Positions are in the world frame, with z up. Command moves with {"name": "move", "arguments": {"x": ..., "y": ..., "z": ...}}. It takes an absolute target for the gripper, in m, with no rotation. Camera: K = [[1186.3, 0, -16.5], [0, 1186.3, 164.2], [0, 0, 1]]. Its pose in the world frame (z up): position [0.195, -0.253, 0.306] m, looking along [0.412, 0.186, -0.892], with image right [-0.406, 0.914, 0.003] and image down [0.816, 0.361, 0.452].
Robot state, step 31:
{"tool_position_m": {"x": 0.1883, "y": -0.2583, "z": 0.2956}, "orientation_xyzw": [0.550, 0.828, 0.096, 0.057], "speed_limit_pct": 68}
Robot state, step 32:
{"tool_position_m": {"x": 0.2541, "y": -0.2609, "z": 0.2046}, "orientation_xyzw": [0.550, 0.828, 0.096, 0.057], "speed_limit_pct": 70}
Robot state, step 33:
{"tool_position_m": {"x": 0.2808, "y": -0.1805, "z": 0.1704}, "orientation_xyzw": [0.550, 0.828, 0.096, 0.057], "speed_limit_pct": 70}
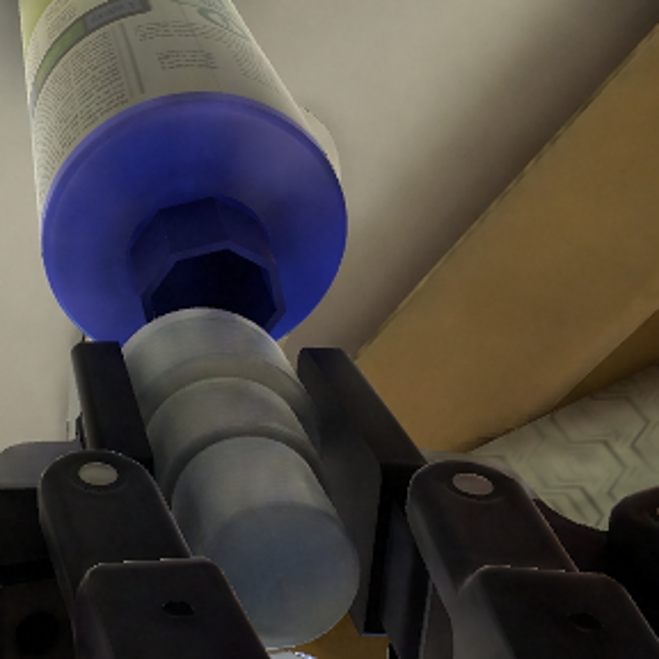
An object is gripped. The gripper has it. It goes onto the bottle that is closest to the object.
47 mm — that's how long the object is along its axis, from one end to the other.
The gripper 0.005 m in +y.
{"name": "move", "arguments": {"x": 0.2808, "y": -0.1755, "z": 0.1704}}
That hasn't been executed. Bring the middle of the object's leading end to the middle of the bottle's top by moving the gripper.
{"name": "move", "arguments": {"x": 0.2719, "y": -0.1805, "z": 0.1585}}
